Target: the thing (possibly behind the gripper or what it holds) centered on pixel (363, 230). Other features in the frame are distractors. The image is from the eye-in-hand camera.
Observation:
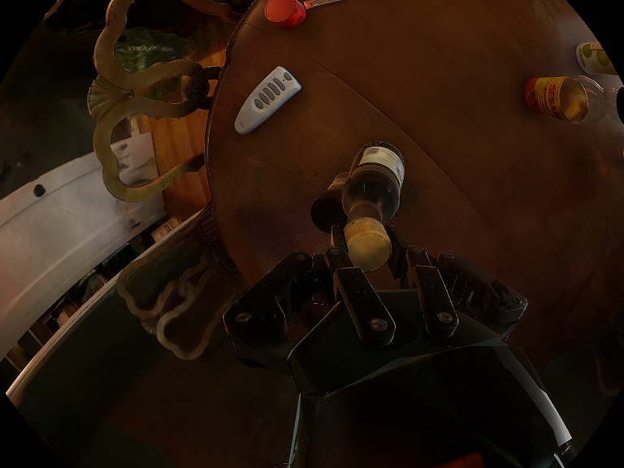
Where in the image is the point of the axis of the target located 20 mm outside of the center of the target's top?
(359, 245)
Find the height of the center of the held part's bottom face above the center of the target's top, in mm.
6 mm
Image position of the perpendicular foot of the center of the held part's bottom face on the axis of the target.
(362, 234)
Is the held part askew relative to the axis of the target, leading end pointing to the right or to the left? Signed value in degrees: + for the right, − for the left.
-15.1
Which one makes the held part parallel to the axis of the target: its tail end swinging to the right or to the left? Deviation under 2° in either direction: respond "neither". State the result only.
Left
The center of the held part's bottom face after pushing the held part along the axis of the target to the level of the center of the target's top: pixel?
(364, 234)
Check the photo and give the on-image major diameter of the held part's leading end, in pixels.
46 px
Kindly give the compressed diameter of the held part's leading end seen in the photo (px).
41 px
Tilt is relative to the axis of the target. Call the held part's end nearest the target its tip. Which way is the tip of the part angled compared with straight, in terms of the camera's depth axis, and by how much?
Away from the camera, 6.5°
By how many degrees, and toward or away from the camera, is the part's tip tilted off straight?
6.5 degrees, away from the camera.
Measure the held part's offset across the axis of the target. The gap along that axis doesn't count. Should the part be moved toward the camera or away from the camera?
toward the camera
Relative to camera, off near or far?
Far
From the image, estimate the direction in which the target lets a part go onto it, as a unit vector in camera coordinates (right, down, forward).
[0.31, -0.50, 0.81]
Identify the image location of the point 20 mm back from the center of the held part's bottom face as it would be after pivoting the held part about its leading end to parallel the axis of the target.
(359, 255)
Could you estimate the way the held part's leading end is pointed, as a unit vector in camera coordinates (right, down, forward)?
[0.04, -0.46, 0.89]
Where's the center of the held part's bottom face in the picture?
(363, 238)
